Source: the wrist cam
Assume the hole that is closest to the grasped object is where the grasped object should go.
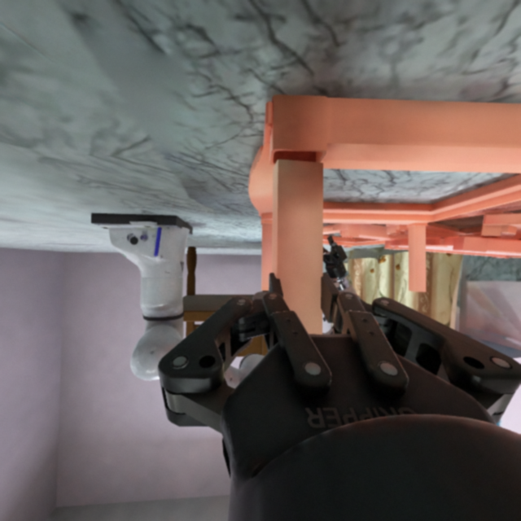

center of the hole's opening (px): (296, 158)
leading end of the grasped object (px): (297, 167)
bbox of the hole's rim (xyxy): [271, 150, 324, 164]
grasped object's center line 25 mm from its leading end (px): (296, 198)
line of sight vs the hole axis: 63°

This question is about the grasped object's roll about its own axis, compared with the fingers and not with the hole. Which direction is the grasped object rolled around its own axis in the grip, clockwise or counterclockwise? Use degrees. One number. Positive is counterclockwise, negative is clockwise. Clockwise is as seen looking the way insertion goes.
-7

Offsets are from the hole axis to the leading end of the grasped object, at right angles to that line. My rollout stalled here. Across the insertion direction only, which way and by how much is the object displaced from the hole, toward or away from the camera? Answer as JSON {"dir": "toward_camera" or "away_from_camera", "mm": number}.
{"dir": "away_from_camera", "mm": 4.4}

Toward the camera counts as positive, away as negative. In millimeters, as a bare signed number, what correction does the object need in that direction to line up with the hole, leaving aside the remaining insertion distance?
4.4
